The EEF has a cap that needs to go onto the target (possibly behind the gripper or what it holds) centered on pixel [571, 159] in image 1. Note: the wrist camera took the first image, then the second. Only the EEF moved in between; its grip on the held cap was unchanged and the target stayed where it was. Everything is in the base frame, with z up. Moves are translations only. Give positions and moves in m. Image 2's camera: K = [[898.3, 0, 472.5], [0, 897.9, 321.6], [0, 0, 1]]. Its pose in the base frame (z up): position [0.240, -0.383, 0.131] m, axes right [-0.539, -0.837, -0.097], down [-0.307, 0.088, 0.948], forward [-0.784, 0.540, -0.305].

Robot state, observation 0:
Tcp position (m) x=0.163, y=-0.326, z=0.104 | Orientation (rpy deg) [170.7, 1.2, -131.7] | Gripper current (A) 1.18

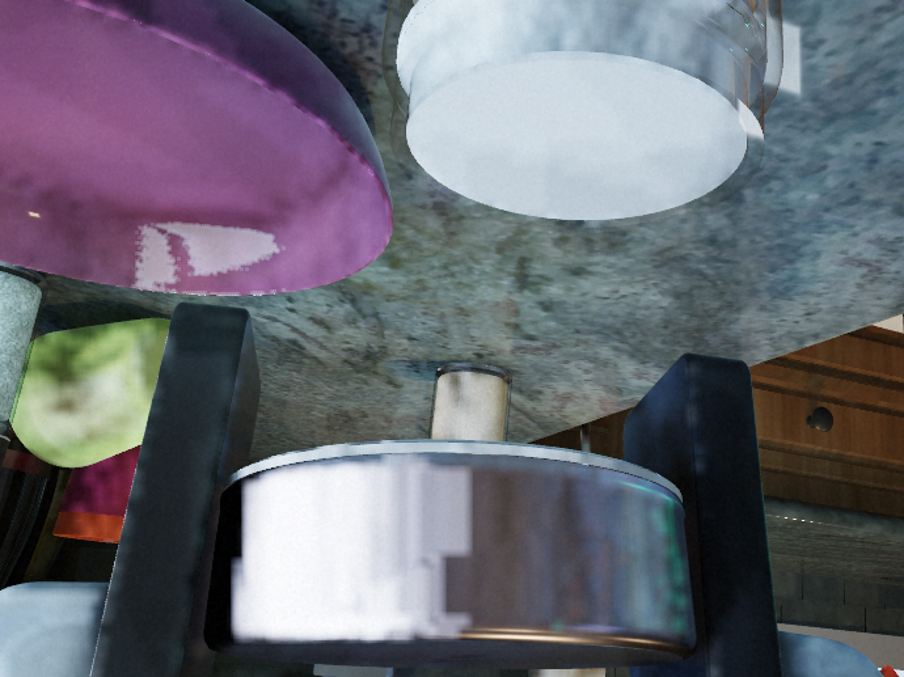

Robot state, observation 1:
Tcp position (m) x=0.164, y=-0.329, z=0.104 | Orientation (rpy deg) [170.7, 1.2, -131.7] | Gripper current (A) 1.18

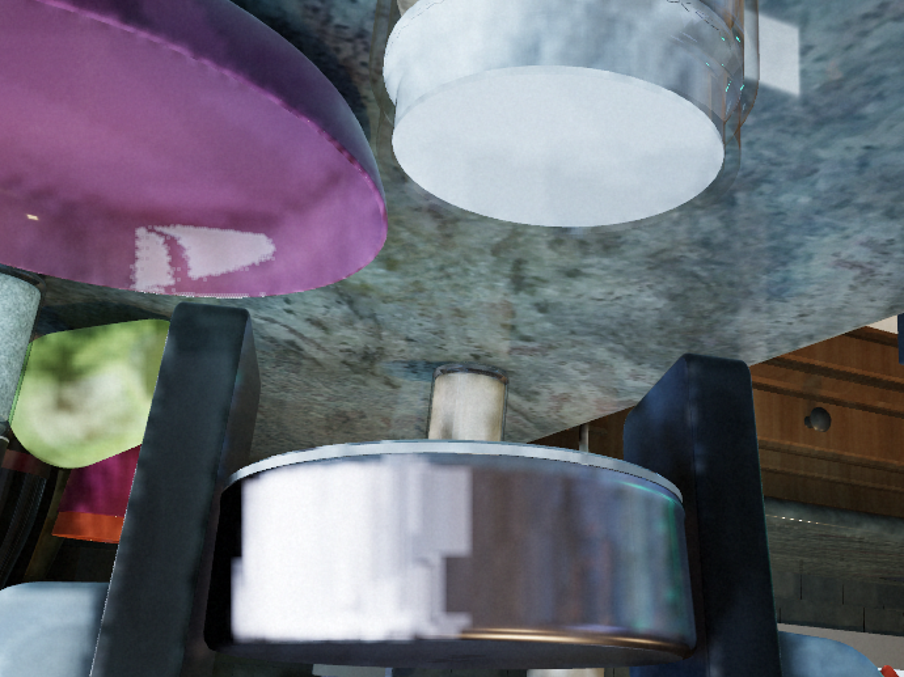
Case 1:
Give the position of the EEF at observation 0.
x=0.163, y=-0.326, z=0.104
